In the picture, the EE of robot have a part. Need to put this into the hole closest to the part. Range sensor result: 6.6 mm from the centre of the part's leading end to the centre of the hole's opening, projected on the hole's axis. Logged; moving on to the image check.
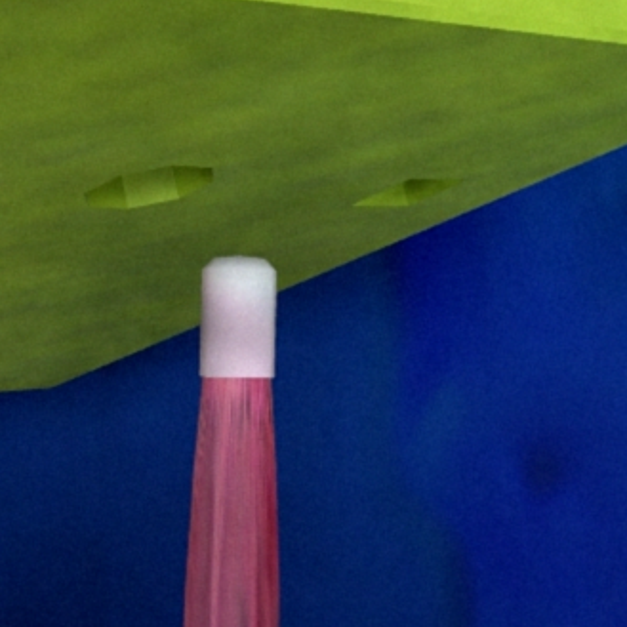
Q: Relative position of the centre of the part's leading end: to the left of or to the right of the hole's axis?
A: right

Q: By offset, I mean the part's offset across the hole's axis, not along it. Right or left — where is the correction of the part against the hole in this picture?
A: Left
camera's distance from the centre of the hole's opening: 11.5 cm
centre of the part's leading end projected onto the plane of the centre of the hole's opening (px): (220,164)

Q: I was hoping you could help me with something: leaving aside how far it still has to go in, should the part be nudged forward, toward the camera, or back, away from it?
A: back

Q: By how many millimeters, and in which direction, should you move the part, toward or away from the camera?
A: 2.1 mm away from the camera
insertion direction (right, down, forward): [-0.19, -0.96, 0.18]

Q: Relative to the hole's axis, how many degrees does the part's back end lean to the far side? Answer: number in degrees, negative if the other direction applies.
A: +9.7

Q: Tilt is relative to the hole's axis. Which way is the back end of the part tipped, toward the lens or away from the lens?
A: Away from the lens
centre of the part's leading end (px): (239,255)
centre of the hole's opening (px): (149,187)

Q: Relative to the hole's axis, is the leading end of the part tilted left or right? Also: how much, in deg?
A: right, 12.9°

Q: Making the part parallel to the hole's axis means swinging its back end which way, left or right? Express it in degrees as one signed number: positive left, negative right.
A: -12.9
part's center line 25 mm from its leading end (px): (230,620)
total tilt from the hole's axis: 16.1°
